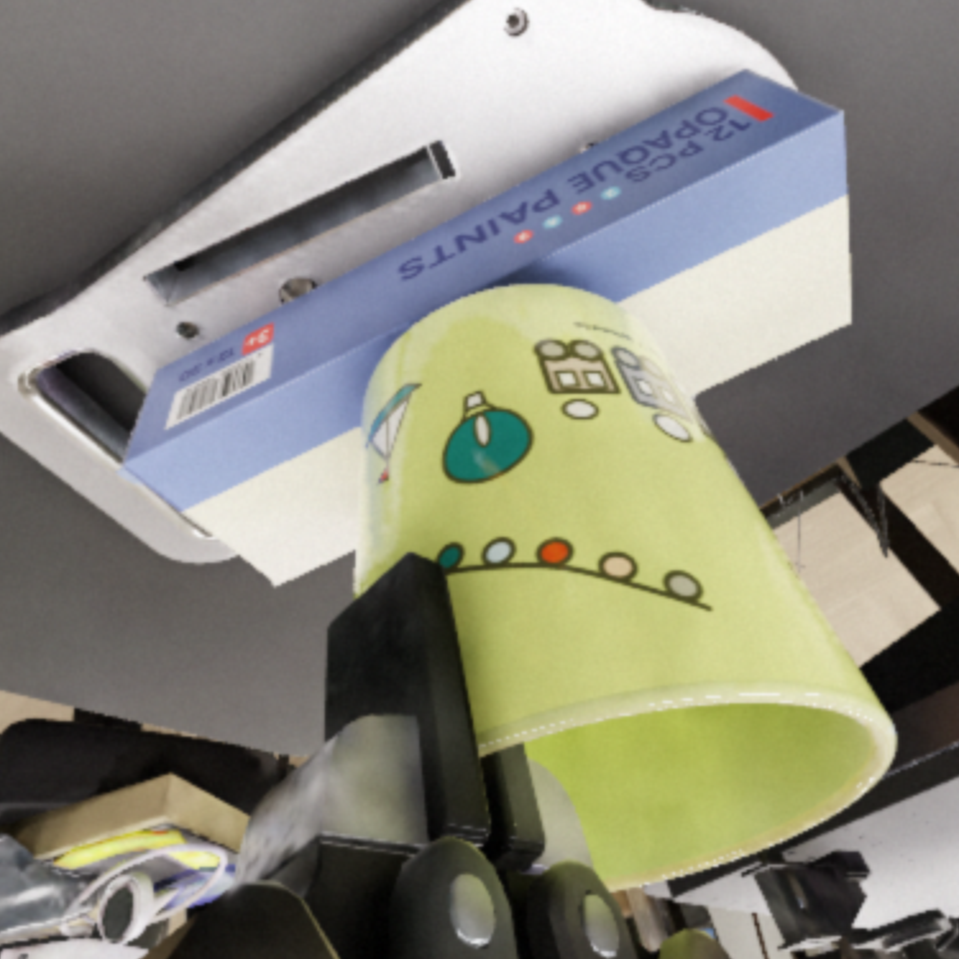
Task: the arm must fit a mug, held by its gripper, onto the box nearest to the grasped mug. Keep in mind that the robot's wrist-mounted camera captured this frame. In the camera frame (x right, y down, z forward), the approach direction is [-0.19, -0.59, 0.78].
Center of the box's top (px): (506, 391)
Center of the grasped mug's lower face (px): (515, 411)
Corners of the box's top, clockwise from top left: (112, 468), (846, 102), (854, 323), (272, 589)
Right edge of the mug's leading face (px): (662, 366)
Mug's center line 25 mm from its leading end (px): (533, 480)
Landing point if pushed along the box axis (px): (507, 391)
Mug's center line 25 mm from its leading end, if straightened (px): (540, 478)

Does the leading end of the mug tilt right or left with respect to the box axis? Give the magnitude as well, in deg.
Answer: 4° right
